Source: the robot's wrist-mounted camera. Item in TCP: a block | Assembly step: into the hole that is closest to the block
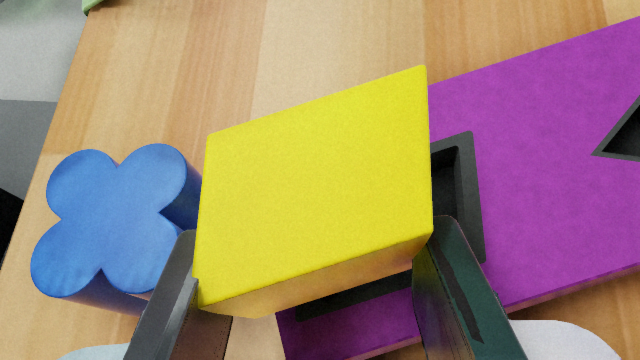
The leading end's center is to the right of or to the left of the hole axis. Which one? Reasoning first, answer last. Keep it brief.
Leading end at [334, 232], hole at [388, 220]
Gap along the axis ≈ 8.4 mm
Pushed straight in, it lands at [338, 242]
Its miss has a component of 53.8 px left
Scale that way ≈ 3.89 px/mm
Offset = 53.8 / 3.89 = 13.8 mm
Final answer: left

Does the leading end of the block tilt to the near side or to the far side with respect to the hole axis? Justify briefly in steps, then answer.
If it were straight, the block would be seen about 19° from end-on
It's seen about 12° from end-on
Its top leans 19 - 12 = 7° to the near side, so its leading end points to the far side
Final answer: far side
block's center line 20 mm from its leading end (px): [325, 212]
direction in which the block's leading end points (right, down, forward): [0.12, 0.30, 0.95]
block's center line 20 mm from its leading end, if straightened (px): [322, 201]
